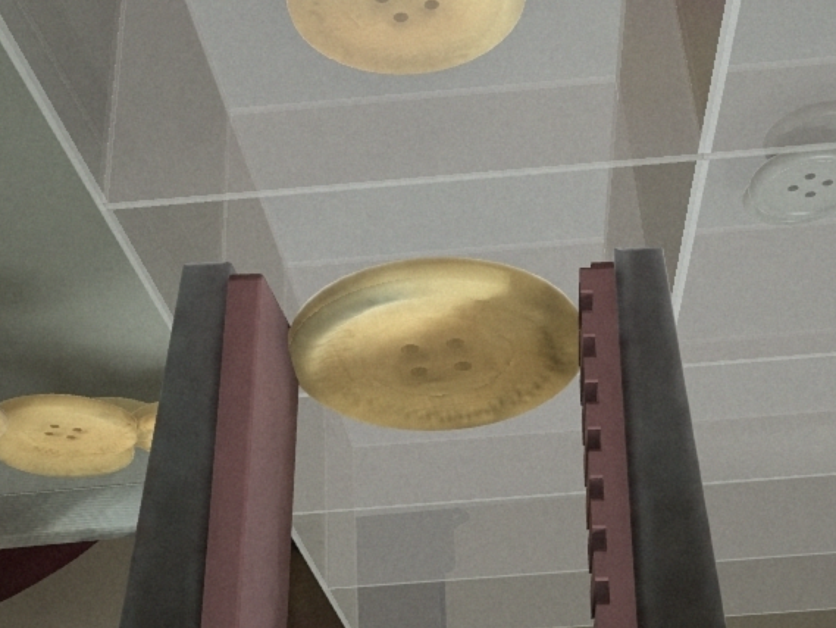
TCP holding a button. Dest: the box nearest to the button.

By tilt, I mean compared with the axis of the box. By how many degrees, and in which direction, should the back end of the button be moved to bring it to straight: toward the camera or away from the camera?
6.4°, away from the camera
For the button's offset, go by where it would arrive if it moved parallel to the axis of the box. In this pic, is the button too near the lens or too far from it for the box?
Too near
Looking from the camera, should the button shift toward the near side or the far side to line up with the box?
Far side
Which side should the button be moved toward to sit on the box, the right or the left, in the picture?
left
